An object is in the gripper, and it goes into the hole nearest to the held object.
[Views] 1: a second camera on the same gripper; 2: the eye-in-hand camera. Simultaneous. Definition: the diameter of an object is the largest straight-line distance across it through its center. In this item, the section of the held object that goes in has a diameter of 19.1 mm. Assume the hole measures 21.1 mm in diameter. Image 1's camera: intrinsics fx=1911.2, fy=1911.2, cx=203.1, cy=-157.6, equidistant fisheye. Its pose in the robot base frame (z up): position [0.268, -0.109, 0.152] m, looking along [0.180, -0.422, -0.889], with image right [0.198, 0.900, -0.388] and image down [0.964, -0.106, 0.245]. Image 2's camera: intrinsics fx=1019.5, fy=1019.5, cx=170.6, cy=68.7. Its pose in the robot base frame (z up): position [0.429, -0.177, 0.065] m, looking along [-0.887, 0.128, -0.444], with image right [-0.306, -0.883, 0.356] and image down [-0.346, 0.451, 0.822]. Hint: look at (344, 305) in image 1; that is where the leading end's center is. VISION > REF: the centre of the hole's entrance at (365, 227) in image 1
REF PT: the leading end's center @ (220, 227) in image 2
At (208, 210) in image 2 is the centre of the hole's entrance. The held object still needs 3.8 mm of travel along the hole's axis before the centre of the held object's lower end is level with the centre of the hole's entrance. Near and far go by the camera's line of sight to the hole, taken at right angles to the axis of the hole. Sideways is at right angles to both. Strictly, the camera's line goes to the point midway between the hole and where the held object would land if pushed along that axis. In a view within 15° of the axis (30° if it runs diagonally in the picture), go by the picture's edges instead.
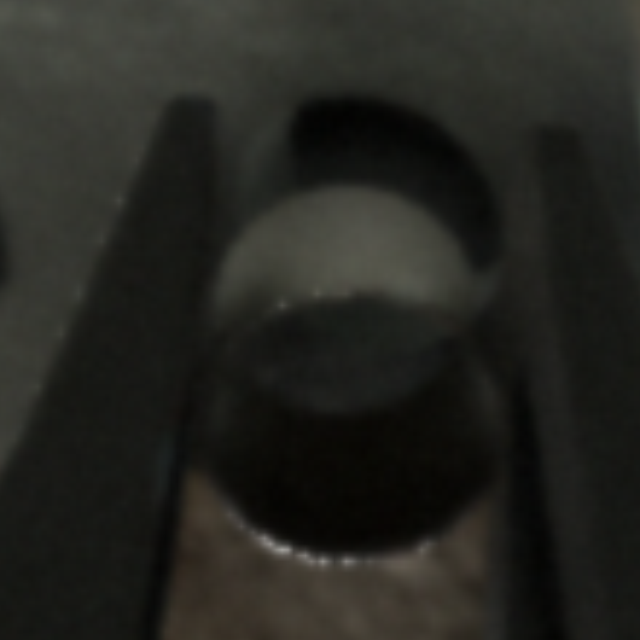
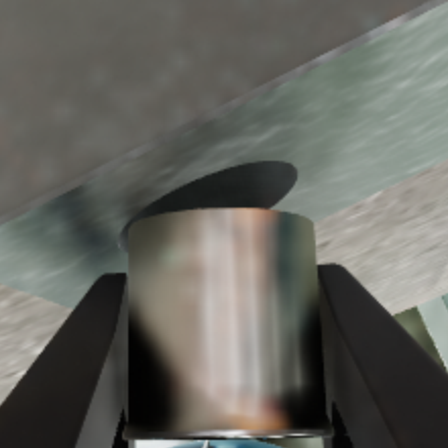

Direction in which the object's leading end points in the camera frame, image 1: [0.04, -0.17, 0.98]
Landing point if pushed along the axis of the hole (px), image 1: (361, 282)
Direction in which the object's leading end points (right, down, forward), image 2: [-0.02, -0.94, 0.35]
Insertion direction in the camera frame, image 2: [-0.36, -0.82, 0.44]
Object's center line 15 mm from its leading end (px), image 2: (226, 379)
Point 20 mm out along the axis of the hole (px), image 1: (269, 353)

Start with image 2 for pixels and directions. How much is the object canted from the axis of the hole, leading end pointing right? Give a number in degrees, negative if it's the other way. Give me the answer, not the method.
20.8

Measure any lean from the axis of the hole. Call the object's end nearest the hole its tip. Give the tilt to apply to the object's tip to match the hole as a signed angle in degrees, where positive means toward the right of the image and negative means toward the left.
-20.8°
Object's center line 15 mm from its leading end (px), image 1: (351, 395)

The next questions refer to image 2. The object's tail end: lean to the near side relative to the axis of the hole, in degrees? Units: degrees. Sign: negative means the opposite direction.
-4.8

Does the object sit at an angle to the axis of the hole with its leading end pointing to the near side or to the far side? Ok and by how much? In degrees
Near side, 4.8°
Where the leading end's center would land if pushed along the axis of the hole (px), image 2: (207, 195)

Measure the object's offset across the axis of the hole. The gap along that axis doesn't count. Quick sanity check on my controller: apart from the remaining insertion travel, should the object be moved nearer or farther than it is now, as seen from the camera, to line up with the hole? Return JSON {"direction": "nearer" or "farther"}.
{"direction": "farther"}

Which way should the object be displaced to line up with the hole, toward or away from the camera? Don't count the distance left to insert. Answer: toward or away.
away
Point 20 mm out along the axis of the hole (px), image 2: (283, 386)

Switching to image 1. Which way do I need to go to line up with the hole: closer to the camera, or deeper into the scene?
Closer to the camera.

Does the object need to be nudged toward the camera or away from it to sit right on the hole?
Toward it

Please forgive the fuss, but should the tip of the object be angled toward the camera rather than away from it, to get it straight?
Yes

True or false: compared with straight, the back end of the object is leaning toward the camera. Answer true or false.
true
